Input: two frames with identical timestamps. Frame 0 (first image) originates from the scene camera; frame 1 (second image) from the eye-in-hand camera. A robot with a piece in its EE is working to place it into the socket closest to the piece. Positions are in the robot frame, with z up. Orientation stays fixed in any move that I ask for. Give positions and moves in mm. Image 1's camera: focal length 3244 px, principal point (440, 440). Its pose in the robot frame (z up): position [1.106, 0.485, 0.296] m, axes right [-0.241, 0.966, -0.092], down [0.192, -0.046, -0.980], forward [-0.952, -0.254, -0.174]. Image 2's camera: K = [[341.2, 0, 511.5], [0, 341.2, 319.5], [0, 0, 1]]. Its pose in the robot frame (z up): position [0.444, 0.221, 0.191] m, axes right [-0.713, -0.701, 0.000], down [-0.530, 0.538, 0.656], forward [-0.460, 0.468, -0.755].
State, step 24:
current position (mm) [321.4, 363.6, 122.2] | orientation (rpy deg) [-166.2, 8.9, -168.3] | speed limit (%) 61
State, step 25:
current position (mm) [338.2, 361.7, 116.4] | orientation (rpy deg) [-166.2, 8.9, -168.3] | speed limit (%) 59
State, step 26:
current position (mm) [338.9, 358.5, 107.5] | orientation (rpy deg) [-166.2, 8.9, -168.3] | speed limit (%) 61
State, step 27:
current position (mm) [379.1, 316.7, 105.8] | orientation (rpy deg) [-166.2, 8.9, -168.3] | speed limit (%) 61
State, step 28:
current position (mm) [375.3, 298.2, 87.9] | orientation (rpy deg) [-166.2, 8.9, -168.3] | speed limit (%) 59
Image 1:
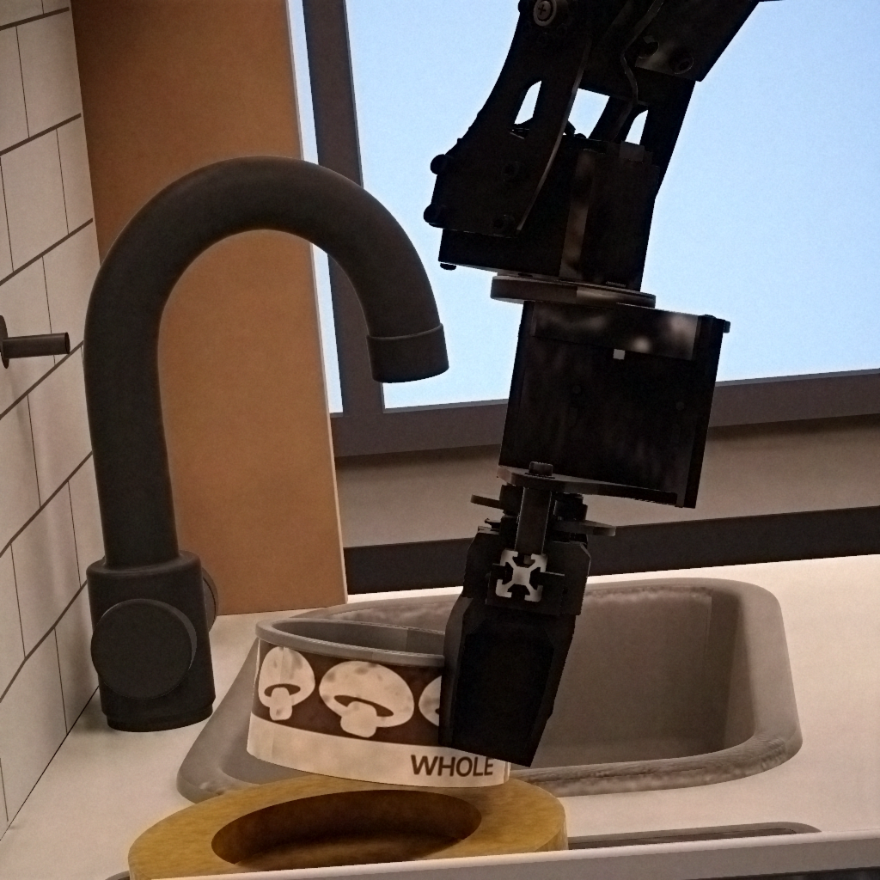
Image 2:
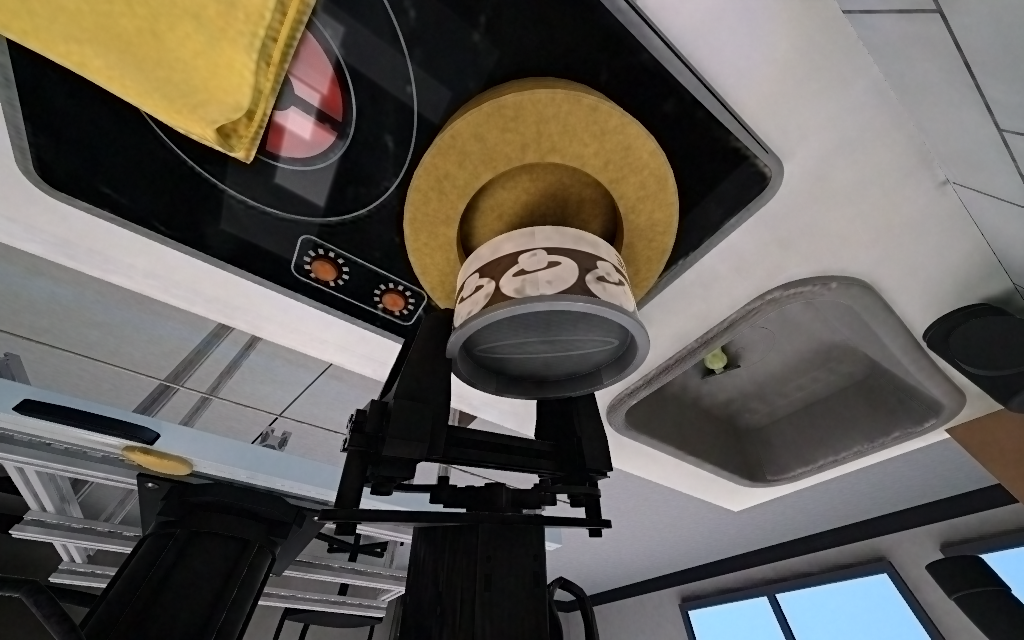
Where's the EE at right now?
[375.3, 298.2, 87.9]

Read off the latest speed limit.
59%

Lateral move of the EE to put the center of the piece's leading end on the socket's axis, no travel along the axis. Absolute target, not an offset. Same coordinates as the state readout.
[382.6, 291.0, 87.9]

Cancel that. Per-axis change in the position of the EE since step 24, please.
[53.9, -65.4, -34.3]

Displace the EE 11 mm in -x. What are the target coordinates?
[364.3, 298.2, 87.9]
